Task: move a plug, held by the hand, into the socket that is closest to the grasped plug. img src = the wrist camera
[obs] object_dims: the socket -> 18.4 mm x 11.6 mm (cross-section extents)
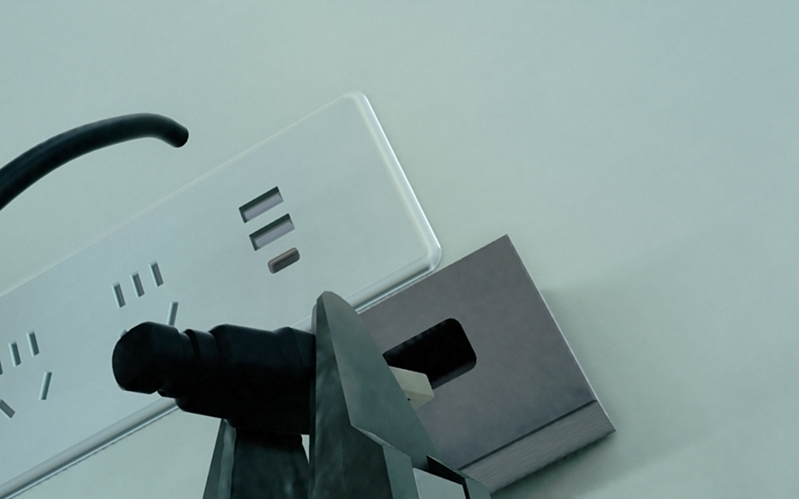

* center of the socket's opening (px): (427, 360)
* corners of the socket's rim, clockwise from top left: (376, 356), (455, 314), (480, 364), (398, 407)
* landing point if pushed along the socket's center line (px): (445, 425)
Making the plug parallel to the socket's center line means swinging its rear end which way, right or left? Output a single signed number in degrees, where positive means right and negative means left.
20
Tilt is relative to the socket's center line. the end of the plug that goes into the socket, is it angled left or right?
right
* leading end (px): (404, 402)
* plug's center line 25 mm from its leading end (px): (299, 384)
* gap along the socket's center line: 26.5 mm
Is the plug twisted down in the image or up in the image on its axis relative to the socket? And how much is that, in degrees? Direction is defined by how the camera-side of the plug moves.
1 deg down
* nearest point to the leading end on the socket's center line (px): (384, 328)
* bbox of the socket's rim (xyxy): [376, 314, 480, 407]
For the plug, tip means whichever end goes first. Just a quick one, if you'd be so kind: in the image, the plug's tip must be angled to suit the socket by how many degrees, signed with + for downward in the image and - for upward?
+2°
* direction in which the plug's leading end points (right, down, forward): [0.61, 0.24, 0.76]
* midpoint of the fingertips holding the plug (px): (294, 320)
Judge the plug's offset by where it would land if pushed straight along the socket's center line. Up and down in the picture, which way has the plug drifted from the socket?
Down
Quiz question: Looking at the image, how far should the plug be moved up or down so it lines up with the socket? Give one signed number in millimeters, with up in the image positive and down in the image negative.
+12.9 mm
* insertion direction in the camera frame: [0.30, 0.32, 0.90]
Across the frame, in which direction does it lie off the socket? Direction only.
right
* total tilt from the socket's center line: 20 deg
